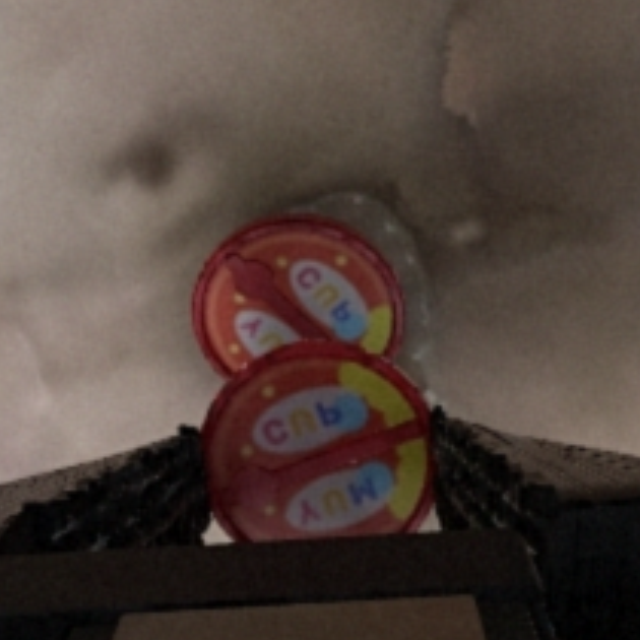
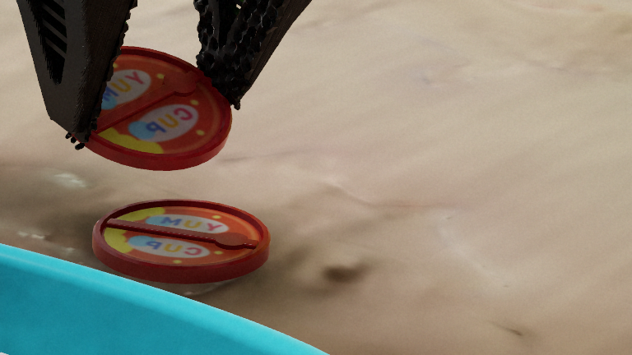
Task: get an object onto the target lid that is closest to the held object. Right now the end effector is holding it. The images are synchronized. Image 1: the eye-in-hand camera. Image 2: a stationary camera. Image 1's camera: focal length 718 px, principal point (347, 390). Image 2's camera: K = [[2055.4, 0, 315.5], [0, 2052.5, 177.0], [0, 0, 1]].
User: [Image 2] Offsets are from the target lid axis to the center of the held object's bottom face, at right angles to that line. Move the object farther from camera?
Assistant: No
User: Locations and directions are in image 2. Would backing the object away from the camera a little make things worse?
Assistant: Yes
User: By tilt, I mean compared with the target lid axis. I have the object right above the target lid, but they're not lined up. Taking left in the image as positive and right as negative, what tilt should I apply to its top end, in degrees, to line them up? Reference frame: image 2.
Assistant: 11°
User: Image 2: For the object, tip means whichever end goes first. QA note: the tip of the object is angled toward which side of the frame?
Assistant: Left
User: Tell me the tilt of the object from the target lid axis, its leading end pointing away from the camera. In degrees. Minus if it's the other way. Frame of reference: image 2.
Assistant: 18
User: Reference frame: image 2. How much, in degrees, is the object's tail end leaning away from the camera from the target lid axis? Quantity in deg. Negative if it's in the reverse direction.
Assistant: -18
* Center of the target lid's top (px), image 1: (298, 323)
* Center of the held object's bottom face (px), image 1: (320, 458)
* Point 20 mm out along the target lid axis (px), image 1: (294, 368)
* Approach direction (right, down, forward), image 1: [-0.01, -0.55, 0.83]
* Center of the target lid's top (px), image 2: (182, 231)
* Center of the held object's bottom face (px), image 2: (142, 111)
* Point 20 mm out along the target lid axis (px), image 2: (184, 164)
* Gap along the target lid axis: 0.0316 m
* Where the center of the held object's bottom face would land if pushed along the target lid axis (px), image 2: (139, 216)
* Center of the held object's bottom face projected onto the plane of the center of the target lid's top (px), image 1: (323, 376)
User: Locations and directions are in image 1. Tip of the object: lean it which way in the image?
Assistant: Left
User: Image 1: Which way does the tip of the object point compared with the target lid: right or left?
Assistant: Right
